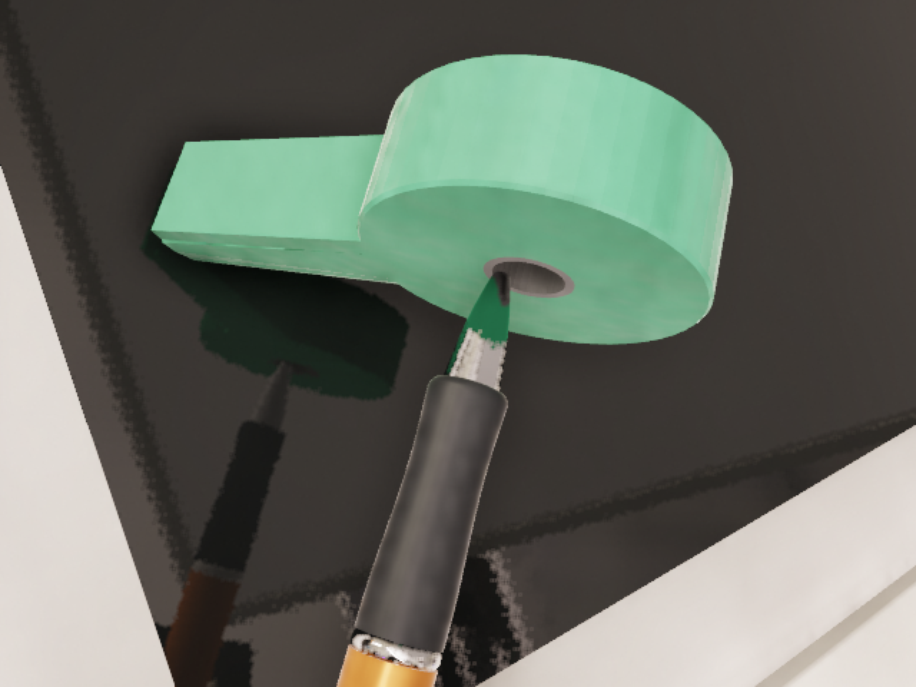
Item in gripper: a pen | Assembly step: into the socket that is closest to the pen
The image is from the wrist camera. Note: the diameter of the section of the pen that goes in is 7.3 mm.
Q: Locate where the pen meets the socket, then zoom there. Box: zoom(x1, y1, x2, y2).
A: zoom(390, 230, 650, 490)
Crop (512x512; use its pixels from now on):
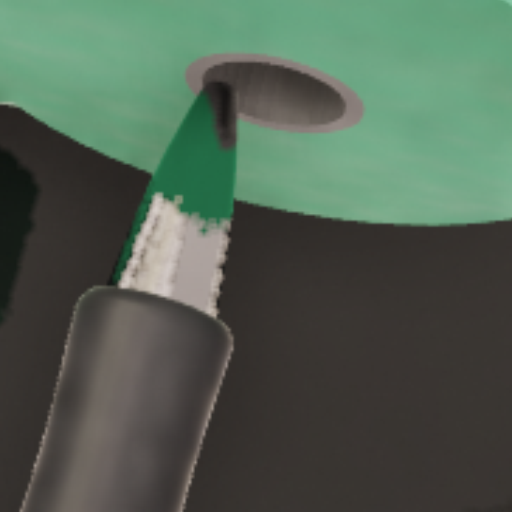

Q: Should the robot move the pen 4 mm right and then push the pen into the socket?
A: Yes. It's already straight, so go ahead.
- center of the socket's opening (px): (273, 94)
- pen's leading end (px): (221, 87)
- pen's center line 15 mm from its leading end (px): (169, 273)
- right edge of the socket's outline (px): (345, 111)
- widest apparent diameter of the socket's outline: 147 px
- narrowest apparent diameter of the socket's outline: 57 px
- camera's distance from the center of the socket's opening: 12.2 cm
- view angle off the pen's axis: 69 degrees
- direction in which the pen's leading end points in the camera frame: [0.27, -0.93, 0.26]
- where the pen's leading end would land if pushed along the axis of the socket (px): (222, 83)
